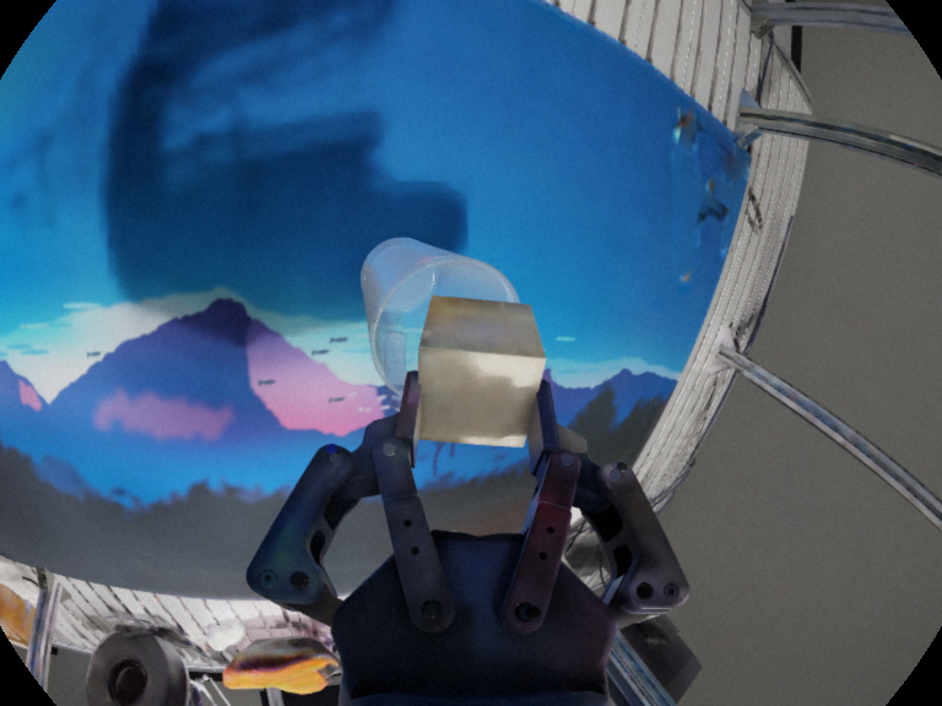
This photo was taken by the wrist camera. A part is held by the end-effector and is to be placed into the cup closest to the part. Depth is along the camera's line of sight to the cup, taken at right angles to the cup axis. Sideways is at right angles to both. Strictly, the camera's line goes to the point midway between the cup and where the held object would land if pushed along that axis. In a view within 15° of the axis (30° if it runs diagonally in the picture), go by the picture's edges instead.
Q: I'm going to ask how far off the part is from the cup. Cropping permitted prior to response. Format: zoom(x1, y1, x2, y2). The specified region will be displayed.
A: zoom(330, 190, 650, 510)
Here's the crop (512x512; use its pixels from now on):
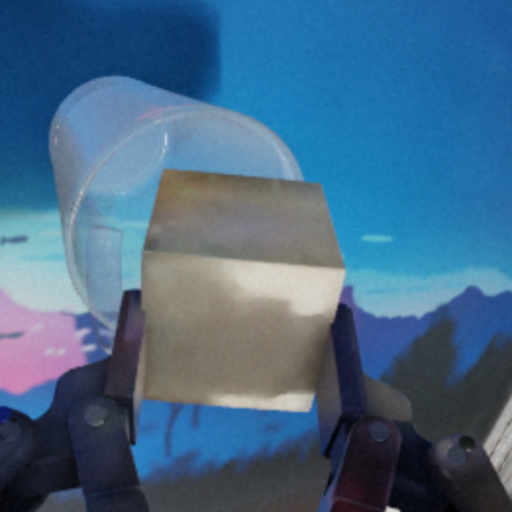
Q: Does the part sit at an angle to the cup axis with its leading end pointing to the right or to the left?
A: Right
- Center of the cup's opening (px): (195, 237)
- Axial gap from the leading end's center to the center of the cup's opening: 13.0 mm
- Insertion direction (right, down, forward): [-0.39, -0.45, 0.80]
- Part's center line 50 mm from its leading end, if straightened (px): (310, 323)
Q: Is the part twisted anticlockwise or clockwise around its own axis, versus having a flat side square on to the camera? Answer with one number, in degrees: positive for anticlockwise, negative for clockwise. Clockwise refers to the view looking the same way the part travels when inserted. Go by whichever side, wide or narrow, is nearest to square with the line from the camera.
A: -6
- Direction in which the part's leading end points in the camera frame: [0.01, -0.53, 0.85]
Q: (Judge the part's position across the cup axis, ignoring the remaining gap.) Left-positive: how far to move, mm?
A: 8.3 mm
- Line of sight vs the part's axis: 31°
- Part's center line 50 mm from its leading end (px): (234, 340)
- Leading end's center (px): (234, 243)
